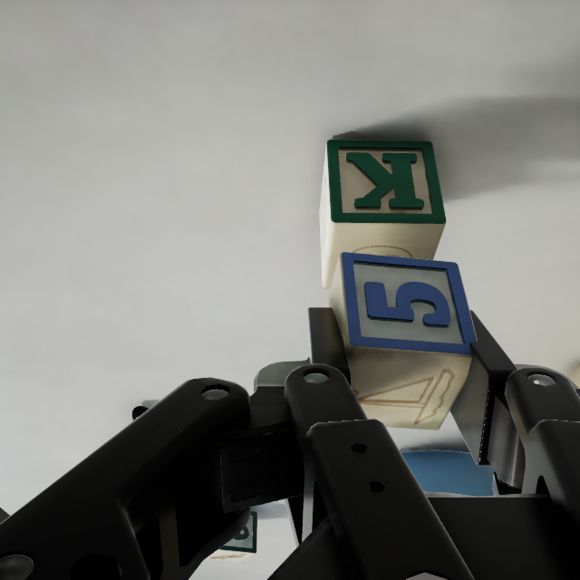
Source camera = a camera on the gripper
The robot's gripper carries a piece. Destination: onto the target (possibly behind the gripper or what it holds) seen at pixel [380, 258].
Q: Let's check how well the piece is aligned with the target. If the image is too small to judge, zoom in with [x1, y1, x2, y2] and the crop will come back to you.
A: [250, 180, 540, 470]
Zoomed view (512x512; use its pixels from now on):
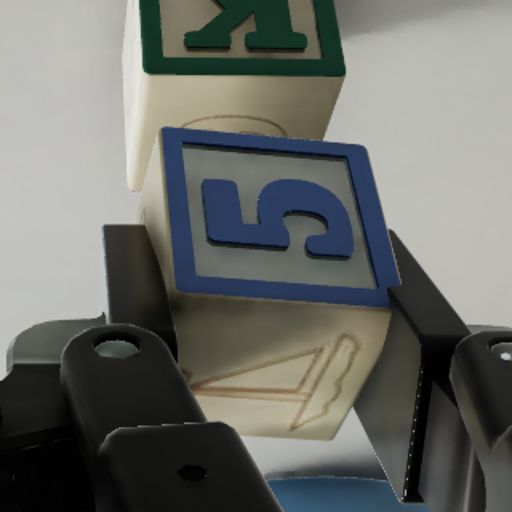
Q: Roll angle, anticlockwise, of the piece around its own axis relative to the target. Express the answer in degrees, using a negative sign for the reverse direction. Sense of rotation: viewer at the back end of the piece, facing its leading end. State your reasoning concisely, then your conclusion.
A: Across its leading end, its midline runs from [137, 199] to [334, 216]
Matched to the target, that would run from [136, 206] to [337, 208]
So it's rolled about 6° clockwise
Answer: -6
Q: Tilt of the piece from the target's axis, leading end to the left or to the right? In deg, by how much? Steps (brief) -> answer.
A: Leading end at [237, 207]
20 mm back along its center line: [252, 317]
If it were straight, that would be at [249, 329]
The difference has a component of 4.1 px to the right
At about 7.39 px/mm, that's 4.1 / 7.39 = 0.6 mm
Its back end leans asin(0.6 / 20) = 2° that way, so its leading end points to the left
Answer: 2° left
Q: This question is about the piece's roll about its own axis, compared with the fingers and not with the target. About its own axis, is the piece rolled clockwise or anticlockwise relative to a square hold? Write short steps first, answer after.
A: Across its leading end, its midline runs from [137, 199] to [334, 216]
Square in the fingers, that would run from [136, 206] to [337, 208]
So it's rolled about 6° clockwise
Answer: Clockwise
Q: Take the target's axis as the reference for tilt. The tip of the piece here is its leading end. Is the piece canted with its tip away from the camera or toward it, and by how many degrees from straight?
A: Tip away from the camera, 9°
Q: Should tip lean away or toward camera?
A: toward
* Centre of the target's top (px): [230, 138]
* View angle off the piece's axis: 49°
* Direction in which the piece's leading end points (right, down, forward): [-0.01, -0.74, 0.68]
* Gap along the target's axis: 12.8 mm
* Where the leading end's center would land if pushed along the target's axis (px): [229, 137]
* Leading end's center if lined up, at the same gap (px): [237, 208]
